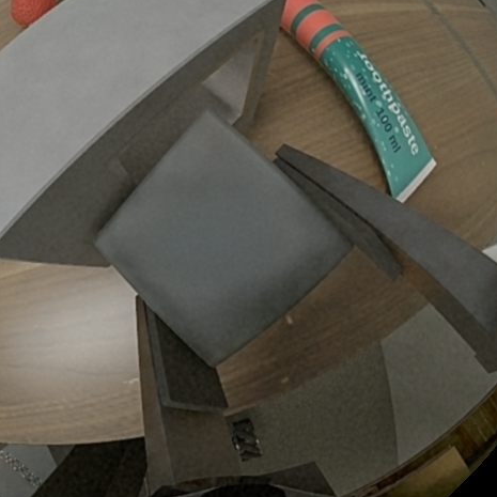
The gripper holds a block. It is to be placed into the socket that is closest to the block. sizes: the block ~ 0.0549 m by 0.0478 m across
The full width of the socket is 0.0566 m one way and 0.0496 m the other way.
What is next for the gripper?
Twist the block 20.3° clockwise, as seen from its tail end. Move the block 20 mm up in the image and 7 mm toward the camera. Then slide it straight in.
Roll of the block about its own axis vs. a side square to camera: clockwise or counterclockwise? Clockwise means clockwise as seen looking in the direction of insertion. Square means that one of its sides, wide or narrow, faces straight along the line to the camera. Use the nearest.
counterclockwise
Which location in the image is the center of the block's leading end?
(170, 180)
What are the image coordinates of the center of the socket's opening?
(198, 129)
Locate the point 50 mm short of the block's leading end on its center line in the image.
(269, 278)
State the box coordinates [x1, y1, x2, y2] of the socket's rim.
[117, 35, 258, 204]
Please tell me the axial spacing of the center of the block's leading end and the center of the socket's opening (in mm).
3 mm
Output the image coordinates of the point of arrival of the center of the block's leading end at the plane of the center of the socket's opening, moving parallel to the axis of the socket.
(165, 175)
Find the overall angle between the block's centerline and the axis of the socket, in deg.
1.8°
